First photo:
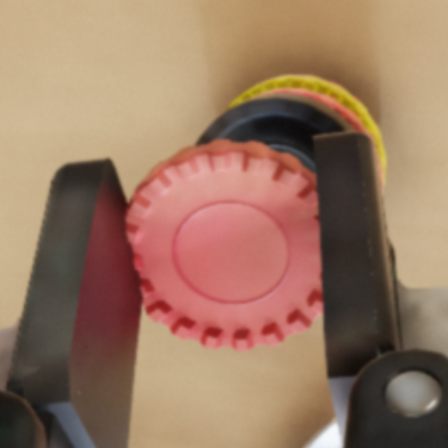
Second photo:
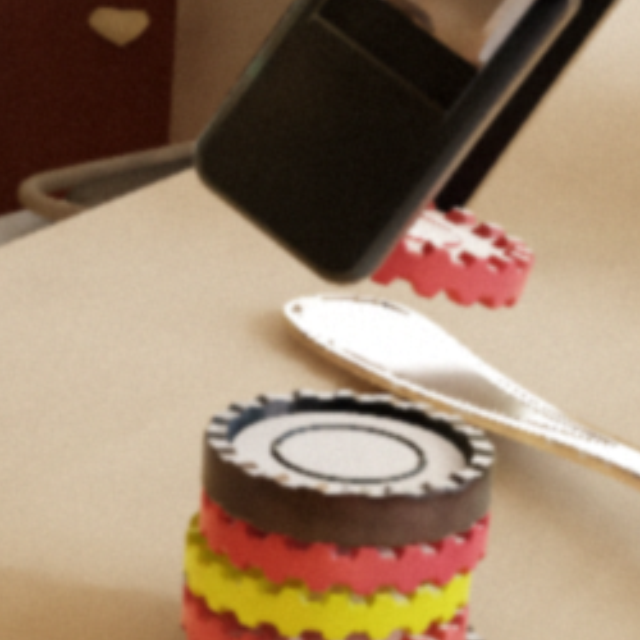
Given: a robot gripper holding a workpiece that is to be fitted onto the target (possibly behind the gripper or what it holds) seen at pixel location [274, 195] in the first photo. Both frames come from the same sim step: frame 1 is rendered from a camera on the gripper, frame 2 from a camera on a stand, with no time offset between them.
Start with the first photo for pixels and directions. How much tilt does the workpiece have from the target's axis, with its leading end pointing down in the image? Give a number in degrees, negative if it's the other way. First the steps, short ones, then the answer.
Leading end at (234, 241)
10 mm back along its center line: (228, 276)
If it were straight, that would be at (214, 262)
The difference has a component of 13.5 px down in the image
At about 7.03 px/mm, that's 13.5 / 7.03 = 1.9 mm
Its tail end leans asin(1.9 / 10) = 11° that way, so its leading end points up in the image
Answer: -11

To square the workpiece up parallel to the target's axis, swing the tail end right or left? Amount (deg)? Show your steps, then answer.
Leading end at (234, 241)
10 mm back along its center line: (228, 276)
If it were straight, that would be at (214, 262)
The difference has a component of 13.4 px right
At about 7.21 px/mm, that's 13.4 / 7.21 = 1.9 mm
Its tail end leans asin(1.9 / 10) = 11° that way, so its leading end points left
Answer: left, 11°

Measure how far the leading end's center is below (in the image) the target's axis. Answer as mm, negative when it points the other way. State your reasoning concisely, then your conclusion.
Leading end at (234, 241), target at (274, 195)
Gap along the axis ≈ 21.7 mm
Pushed straight on, it lands at (268, 203)
Its miss has a component of 9.0 px down in the image
Scale that way ≈ 5.86 px/mm
Offset = 9.0 / 5.86 = 1.5 mm
Answer: 1.5
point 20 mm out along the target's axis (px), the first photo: (244, 228)
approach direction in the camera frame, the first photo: [0.24, -0.32, 0.91]
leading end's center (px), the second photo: (376, 253)
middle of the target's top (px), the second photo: (349, 439)
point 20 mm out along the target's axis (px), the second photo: (365, 263)
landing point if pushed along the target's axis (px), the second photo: (359, 444)

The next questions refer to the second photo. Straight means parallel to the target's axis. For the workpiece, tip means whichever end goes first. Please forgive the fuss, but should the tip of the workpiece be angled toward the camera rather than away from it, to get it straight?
No
